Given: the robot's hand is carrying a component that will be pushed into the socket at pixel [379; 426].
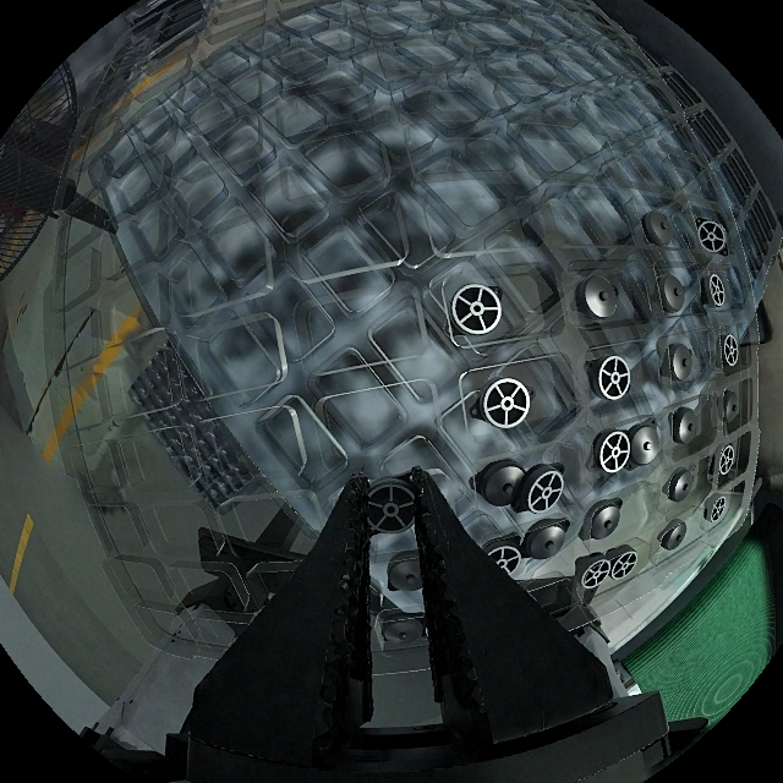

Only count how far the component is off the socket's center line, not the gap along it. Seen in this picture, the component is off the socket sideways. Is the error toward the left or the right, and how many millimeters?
Toward the right, 5.2 mm
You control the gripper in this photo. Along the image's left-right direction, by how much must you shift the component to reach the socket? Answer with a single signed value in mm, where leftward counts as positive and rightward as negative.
+5.2 mm
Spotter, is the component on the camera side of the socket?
No
